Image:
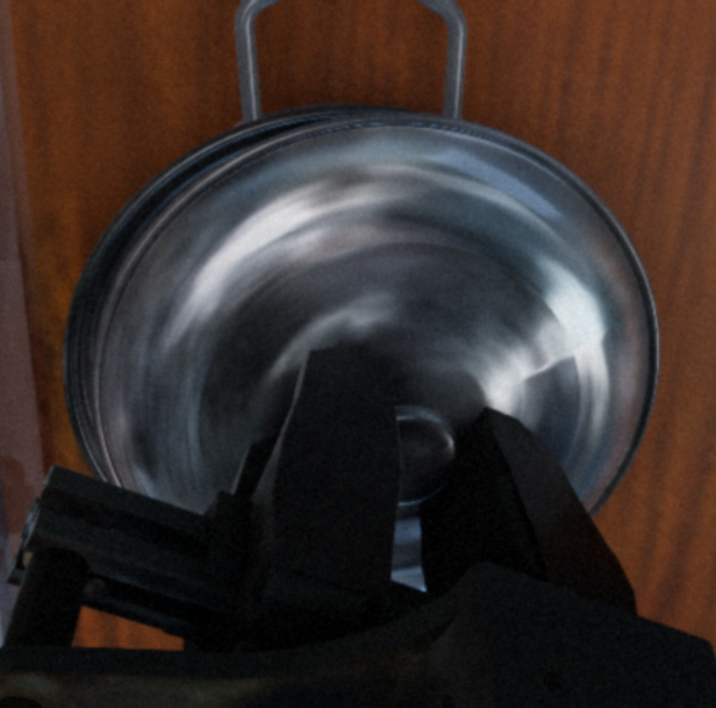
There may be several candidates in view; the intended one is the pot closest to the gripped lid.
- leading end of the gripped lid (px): x=379, y=389
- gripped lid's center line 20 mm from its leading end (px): x=398, y=450
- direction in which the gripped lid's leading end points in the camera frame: [-0.17, -0.44, 0.88]
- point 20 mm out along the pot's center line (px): x=362, y=434
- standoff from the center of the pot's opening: 14.3 mm
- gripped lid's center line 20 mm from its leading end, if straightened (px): x=397, y=452
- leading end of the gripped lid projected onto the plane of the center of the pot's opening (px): x=368, y=351
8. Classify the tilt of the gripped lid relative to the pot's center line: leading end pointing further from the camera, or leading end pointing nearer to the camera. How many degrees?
further, 1°
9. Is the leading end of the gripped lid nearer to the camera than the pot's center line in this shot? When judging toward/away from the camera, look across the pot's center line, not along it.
yes
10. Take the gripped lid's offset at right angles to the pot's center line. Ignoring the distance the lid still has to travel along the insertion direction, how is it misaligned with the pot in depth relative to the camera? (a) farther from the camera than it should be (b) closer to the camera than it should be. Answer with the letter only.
b
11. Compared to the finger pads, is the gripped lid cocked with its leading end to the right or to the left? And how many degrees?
left, 1°
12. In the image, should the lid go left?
Yes
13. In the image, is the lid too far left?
No
